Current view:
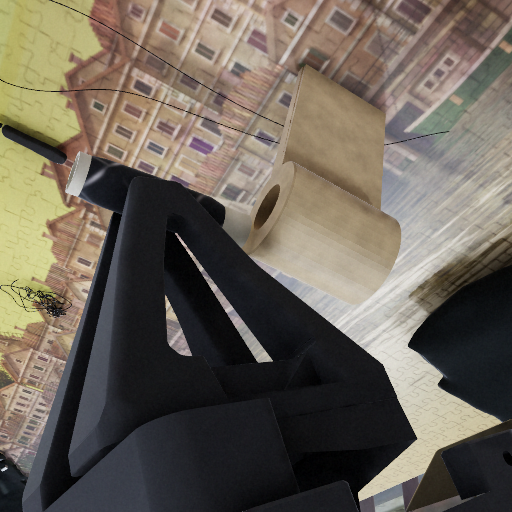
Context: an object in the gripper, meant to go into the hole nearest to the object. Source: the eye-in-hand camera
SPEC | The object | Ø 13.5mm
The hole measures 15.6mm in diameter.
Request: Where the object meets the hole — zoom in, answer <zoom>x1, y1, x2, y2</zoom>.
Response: <zoom>70, 70, 350, 350</zoom>
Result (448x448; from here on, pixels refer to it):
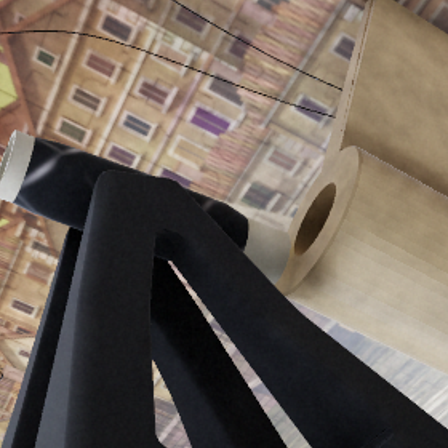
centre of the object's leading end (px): (275, 259)
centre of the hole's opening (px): (314, 219)
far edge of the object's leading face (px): (264, 254)
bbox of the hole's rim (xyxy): [293, 182, 336, 256]
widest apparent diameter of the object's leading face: 60 px
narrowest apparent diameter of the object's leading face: 24 px
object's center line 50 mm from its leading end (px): (17, 167)
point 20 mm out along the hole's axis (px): (221, 171)
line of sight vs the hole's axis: 75 deg
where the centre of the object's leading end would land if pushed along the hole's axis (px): (287, 266)

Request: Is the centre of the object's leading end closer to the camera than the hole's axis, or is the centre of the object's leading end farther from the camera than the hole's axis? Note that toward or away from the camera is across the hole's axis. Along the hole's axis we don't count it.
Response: farther

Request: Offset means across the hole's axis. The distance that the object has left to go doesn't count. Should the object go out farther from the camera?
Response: No

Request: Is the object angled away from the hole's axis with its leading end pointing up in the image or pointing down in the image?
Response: up

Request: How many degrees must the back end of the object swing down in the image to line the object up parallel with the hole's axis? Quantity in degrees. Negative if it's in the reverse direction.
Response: -6

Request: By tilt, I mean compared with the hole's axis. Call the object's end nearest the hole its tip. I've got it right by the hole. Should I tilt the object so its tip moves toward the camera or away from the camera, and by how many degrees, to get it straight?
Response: Tip toward the camera, 10°

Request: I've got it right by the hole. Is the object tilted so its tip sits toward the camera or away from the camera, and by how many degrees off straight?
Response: Tip away from the camera, 10°
